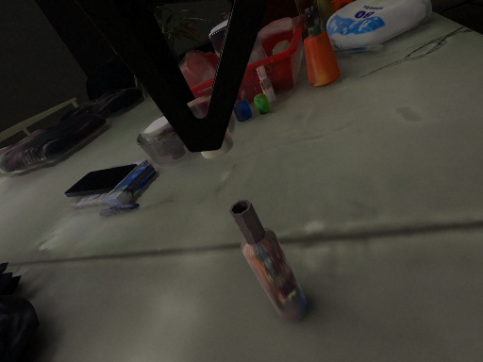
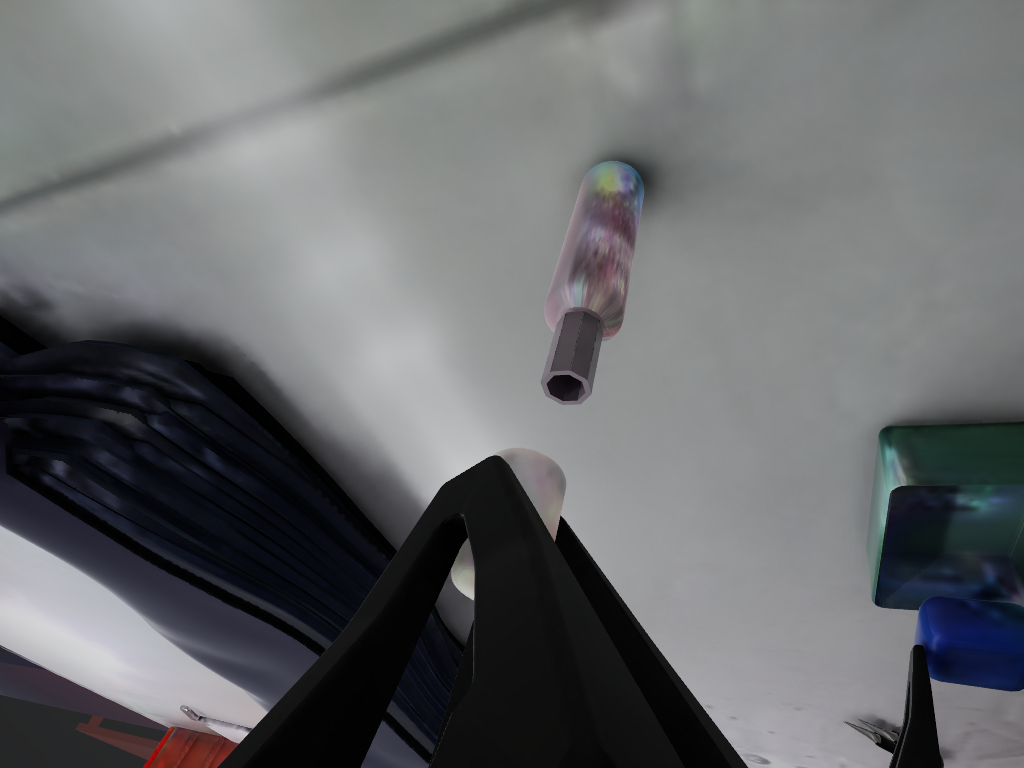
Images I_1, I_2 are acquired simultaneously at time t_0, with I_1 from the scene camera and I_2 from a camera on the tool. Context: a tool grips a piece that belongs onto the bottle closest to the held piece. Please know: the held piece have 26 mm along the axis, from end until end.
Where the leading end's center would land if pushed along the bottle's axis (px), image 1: [242, 197]

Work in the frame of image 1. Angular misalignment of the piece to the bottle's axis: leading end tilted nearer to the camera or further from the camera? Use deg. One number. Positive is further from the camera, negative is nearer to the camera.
-2.2

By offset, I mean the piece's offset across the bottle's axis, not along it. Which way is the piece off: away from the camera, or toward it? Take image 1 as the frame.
away

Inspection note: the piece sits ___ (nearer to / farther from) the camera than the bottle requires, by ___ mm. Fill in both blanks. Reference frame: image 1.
Farther from, 7 mm
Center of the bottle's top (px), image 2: [565, 388]
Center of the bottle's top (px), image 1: [240, 207]
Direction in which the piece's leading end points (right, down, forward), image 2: [0.23, -0.67, 0.71]
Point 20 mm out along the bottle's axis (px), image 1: [224, 178]
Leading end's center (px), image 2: [526, 472]
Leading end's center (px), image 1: [219, 150]
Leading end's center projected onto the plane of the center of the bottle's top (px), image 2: [554, 365]
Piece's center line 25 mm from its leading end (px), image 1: [197, 103]

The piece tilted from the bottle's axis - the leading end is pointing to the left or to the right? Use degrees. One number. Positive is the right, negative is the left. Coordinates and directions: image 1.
-2.5
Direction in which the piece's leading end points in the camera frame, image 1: [0.35, 0.81, 0.48]
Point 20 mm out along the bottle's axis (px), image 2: [550, 451]

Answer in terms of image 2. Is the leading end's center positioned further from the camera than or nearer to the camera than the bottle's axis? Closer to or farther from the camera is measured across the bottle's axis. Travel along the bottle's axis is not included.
Nearer
